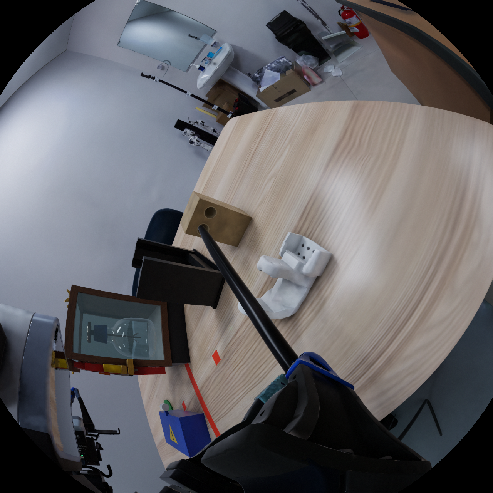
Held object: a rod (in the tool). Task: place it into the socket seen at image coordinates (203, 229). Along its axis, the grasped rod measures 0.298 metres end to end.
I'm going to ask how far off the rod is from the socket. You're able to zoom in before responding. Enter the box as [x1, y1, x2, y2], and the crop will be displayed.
[160, 160, 260, 260]
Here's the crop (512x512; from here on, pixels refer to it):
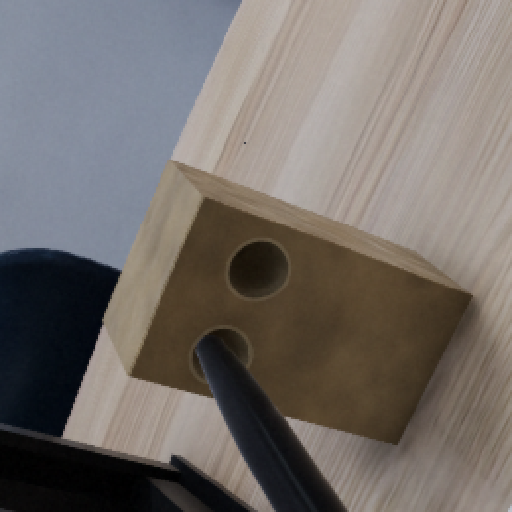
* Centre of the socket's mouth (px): (221, 356)
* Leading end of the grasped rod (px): (209, 345)
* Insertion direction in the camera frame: [-0.45, -0.48, 0.75]
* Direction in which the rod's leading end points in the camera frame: [-0.43, -0.48, 0.76]
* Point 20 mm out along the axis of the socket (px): (243, 389)
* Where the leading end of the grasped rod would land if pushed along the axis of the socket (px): (193, 320)
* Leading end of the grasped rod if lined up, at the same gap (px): (238, 382)
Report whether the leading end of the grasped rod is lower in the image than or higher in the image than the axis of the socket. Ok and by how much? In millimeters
Higher, 11.9 mm
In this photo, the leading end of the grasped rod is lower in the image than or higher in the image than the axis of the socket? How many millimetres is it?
Higher, 11.9 mm
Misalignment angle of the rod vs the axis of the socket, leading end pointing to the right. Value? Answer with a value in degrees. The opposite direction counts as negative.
+1
